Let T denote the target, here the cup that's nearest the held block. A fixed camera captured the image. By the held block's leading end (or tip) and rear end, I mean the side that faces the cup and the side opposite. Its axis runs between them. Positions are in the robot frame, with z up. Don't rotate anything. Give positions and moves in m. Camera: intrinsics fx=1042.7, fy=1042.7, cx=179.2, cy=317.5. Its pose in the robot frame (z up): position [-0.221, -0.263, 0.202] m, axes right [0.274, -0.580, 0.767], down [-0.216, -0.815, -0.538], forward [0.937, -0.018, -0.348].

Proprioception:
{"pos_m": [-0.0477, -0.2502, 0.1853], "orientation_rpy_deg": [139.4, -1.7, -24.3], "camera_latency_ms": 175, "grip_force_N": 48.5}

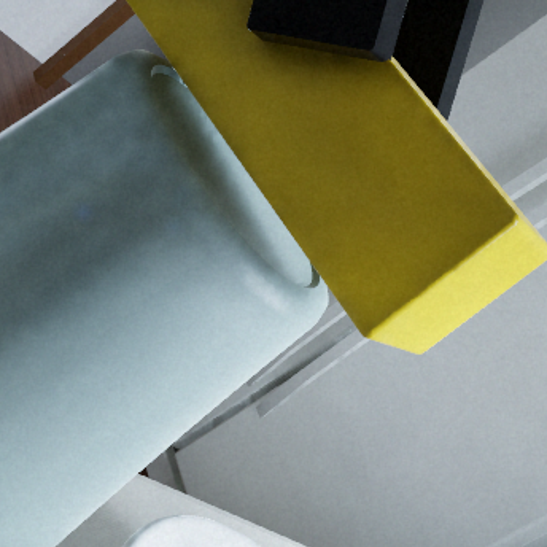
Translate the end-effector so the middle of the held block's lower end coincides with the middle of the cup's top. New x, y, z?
[-0.0407, -0.2507, 0.1785]

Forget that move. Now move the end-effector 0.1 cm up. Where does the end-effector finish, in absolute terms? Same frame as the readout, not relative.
[-0.0477, -0.2502, 0.1863]
